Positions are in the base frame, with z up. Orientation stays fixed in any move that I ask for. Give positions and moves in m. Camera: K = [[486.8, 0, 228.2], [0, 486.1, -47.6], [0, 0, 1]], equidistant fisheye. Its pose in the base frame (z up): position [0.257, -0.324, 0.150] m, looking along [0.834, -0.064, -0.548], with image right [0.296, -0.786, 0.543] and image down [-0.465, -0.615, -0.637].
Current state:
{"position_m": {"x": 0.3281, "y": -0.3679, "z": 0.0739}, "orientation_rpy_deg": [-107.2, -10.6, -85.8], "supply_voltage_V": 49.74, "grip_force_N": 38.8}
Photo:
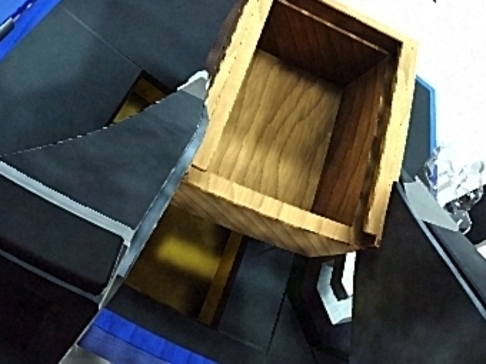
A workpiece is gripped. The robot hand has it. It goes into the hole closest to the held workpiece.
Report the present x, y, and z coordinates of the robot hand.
{"x": 0.3281, "y": -0.3679, "z": 0.0739}
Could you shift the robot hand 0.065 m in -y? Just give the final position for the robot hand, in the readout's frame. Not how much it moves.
{"x": 0.3281, "y": -0.4329, "z": 0.0739}
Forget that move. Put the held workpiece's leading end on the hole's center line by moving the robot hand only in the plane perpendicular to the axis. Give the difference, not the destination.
{"x": -0.0204, "y": 0.0110, "z": 0.0000}
